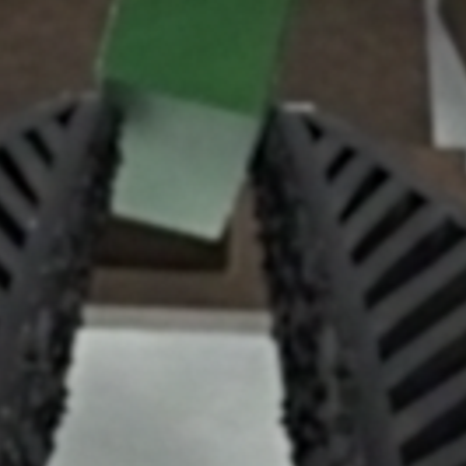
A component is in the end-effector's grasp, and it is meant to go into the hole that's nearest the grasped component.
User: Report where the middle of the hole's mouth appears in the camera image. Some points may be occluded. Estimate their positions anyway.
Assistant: x=162, y=231

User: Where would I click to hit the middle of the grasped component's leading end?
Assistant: x=168, y=210

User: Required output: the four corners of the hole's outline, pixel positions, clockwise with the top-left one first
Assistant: x=94, y=187, x=234, y=193, x=231, y=275, x=90, y=269

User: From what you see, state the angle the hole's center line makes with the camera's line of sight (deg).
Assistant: 8 degrees

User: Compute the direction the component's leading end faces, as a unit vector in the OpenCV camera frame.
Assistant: [-0.05, 0.22, 0.97]

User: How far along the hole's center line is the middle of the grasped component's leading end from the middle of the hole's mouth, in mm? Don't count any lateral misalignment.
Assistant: Hard to tell when looking along the axis: about 28 to 53 mm. A side view would help.

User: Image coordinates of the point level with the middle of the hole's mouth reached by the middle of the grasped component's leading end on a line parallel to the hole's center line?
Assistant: x=160, y=253

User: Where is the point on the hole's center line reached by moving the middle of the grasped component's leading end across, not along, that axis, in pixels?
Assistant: x=170, y=184

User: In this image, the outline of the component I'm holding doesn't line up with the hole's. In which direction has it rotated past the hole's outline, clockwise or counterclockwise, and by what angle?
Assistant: Clockwise, 12°.

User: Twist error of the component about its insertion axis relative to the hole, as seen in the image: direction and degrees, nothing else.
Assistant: clockwise 12°

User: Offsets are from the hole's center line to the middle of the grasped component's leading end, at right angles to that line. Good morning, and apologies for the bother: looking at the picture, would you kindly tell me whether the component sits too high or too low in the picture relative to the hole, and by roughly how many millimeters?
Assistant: Too low, by 2.3 mm

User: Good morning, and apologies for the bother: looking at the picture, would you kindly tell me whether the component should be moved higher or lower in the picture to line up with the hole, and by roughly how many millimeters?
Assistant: Higher, by 2.3 mm

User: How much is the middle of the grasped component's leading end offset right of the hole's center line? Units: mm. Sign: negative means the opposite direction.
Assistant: -0.1

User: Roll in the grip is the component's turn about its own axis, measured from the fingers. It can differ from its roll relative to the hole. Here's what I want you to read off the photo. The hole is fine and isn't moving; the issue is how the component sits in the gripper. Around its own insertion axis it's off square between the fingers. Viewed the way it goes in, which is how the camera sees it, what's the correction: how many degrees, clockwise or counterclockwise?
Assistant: 12 degrees counterclockwise

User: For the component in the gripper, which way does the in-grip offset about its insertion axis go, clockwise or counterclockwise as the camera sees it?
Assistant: clockwise
